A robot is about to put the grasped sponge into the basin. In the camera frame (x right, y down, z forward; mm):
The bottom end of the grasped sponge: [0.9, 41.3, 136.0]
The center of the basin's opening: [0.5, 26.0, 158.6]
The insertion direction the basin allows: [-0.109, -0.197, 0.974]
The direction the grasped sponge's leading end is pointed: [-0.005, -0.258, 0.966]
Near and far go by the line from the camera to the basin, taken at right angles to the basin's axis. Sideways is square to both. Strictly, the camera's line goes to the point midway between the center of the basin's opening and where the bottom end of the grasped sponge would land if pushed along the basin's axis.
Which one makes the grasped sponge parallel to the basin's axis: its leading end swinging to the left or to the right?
Left
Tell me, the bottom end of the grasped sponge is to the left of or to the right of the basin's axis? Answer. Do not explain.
Left
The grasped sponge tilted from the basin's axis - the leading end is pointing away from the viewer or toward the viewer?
Toward
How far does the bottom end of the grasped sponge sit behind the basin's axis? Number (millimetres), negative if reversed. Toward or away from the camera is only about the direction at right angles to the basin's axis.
9.7
